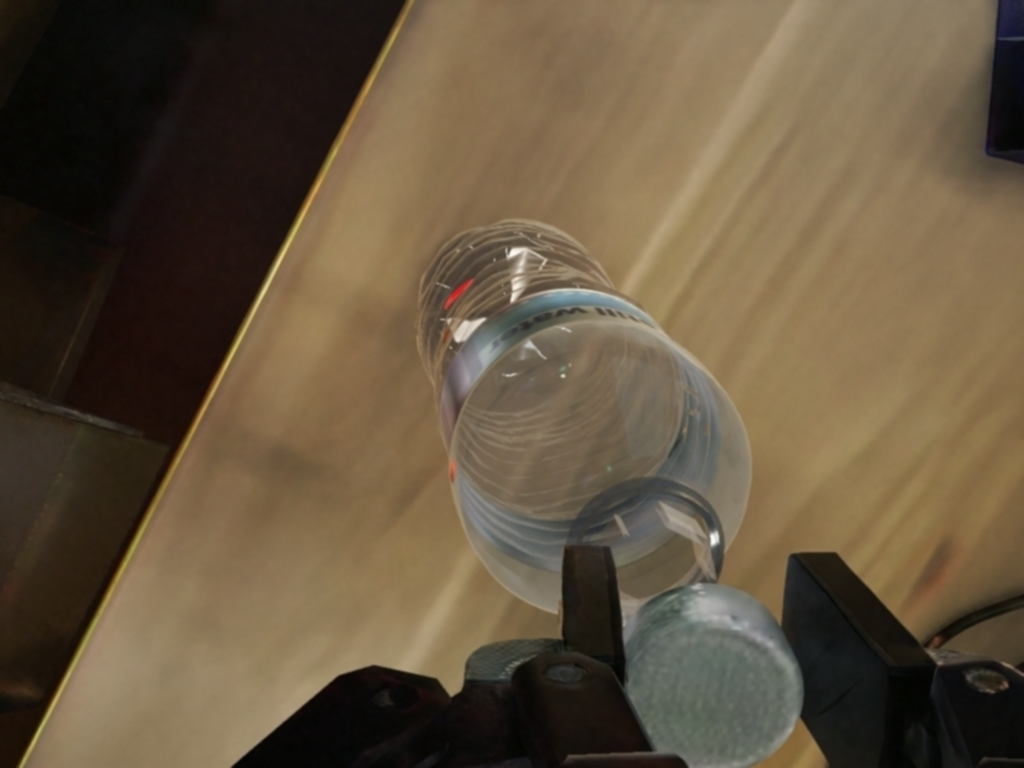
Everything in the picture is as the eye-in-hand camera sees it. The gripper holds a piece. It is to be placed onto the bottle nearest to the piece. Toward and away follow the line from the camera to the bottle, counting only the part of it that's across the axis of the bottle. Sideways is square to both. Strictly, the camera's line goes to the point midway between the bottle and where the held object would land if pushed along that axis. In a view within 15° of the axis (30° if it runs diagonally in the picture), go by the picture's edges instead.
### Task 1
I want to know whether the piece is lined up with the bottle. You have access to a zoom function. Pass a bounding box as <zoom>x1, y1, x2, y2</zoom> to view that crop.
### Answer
<zoom>520, 390, 890, 760</zoom>
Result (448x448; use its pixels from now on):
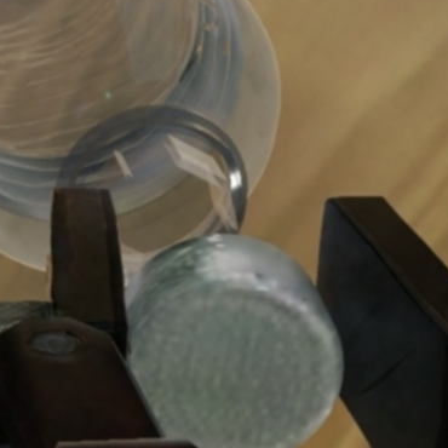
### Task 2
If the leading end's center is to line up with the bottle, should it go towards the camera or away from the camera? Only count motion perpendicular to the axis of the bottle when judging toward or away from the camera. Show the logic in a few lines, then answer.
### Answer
Leading end at (218, 328), bottle at (167, 225)
Gap along the axis ≈ 30.5 mm
Pushed straight on, it lands at (157, 209)
Its miss has a component of 18.5 px towards the camera
Scale that way ≈ 6.07 px/mm
Offset = 18.5 / 6.07 = 3.0 mm
Final answer: away
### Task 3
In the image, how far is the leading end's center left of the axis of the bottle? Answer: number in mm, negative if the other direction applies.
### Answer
0.3
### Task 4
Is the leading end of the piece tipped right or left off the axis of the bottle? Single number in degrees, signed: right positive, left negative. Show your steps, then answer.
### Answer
Leading end at (218, 328)
10 mm back along its center line: (234, 378)
If it were straight, that would be at (242, 376)
The difference has a component of 8.7 px left
At about 8.73 px/mm, that's 8.7 / 8.73 = 1.0 mm
Its rear end leans asin(1.0 / 10) = 6° that way, so its leading end points right
Final answer: 6
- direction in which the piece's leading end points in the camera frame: [-0.03, -0.35, 0.94]
